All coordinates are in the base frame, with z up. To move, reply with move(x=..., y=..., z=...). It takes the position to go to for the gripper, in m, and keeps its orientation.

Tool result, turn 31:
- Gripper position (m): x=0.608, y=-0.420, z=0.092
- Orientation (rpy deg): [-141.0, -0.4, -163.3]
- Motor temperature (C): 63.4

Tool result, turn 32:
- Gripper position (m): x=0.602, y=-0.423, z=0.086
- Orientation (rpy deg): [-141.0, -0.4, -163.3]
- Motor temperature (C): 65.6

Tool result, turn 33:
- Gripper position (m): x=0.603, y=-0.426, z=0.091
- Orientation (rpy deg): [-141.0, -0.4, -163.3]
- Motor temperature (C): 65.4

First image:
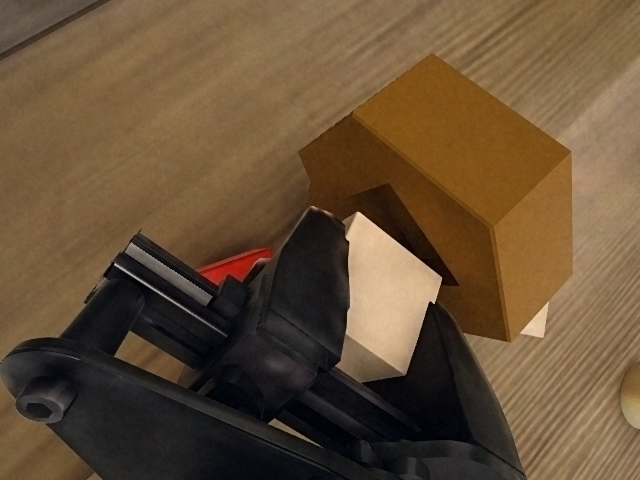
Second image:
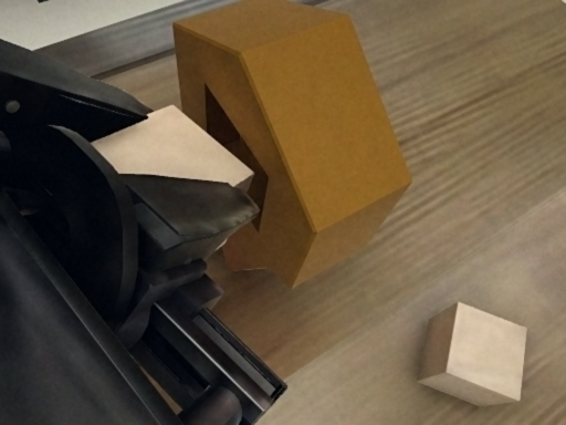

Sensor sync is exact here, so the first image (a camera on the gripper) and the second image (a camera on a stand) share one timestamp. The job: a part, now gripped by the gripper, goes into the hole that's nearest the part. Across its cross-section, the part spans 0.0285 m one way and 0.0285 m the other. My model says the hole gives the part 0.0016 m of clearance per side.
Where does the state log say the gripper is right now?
x=0.603, y=-0.426, z=0.091
